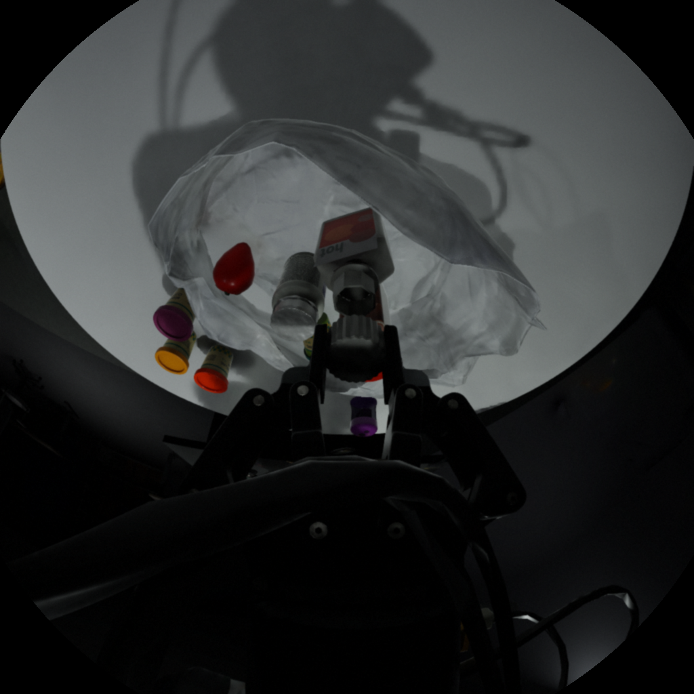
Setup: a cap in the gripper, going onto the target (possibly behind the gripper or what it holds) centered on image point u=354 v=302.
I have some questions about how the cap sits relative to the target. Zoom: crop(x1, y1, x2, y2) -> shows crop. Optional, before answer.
crop(270, 260, 430, 420)
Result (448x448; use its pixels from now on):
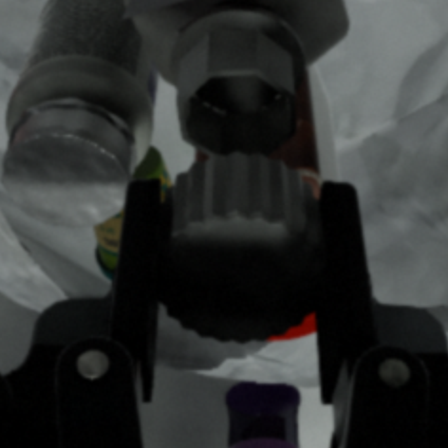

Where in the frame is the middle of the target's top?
[237, 117]

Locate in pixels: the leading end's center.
[239, 221]

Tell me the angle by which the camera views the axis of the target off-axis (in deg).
39

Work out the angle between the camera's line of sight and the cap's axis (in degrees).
37

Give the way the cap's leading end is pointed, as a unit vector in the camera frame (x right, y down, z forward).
[0.02, -0.62, 0.79]

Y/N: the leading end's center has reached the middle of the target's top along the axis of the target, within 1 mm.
no

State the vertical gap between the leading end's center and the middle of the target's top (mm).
26.2

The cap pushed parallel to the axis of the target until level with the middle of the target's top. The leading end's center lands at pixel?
[239, 136]

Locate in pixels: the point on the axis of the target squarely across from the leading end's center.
[236, 201]

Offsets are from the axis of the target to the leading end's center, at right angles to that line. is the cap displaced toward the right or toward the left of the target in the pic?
toward the right

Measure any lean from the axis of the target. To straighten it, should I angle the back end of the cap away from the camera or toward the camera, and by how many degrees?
Away from the camera, 10 degrees

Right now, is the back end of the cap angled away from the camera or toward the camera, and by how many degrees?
Toward the camera, 10 degrees

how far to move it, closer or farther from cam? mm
closer, 5.5 mm
